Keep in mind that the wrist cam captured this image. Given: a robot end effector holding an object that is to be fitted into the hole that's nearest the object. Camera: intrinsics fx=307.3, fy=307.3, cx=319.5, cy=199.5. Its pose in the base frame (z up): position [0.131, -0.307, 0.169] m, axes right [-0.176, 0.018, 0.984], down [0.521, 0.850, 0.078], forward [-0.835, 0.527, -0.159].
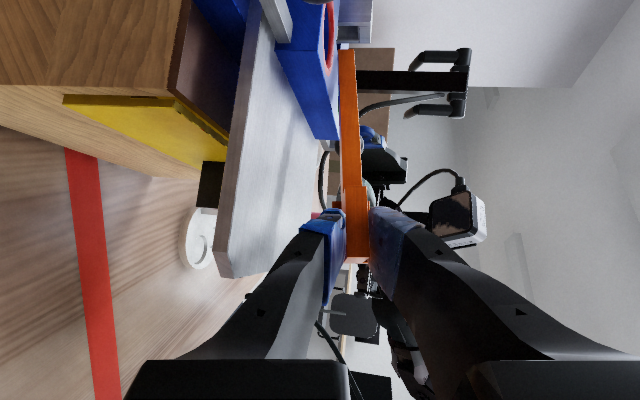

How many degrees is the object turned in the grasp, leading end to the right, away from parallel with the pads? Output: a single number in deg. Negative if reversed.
0
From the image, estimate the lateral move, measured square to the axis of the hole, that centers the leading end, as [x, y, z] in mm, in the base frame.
[-1.3, 1.1, -0.5]
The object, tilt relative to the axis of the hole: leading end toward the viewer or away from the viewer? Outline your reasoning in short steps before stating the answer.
If it were straight, the object would be seen about 56° from end-on
It's seen about 47° from end-on
Its tail end leans 56 - 47 = 9° toward the viewer, so its leading end points away from the viewer
=> Away
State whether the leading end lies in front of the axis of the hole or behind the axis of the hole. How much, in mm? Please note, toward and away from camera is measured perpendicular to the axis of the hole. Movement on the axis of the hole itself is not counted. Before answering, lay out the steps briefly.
Leading end at (345, 52), hole at (346, 33)
Gap along the axis ≈ 11.8 mm
Pushed straight in, it lands at (347, 31)
Its miss has a component of 2.3 px toward the viewer
Scale that way ≈ 1.35 px/mm
Offset = 2.3 / 1.35 = 1.7 mm
=> In front, 1.7 mm
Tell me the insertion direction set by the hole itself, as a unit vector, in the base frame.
[-0.65, -0.76, 0.00]
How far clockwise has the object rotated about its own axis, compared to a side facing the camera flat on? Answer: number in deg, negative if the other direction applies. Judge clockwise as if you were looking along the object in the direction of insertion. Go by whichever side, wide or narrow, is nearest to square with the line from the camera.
6
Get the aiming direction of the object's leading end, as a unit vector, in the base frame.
[-0.74, -0.66, -0.12]
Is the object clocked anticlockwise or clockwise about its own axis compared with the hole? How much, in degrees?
Clockwise, 8 degrees
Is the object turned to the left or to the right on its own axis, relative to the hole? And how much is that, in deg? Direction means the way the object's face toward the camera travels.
Right, 8 degrees
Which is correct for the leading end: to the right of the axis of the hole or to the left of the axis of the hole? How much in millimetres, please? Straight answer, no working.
Right, 0.3 mm
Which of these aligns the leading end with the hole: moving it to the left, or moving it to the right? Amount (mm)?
Left, 0.3 mm
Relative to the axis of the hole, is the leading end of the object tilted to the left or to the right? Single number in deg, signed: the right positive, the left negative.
-6
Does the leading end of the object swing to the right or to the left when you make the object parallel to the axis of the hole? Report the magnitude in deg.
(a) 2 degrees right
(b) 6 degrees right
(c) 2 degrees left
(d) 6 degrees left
b
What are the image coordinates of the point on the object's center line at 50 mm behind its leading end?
(348, 142)
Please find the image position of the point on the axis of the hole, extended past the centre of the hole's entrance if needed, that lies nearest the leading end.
(344, 54)
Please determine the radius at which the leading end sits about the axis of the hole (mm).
1.7 mm
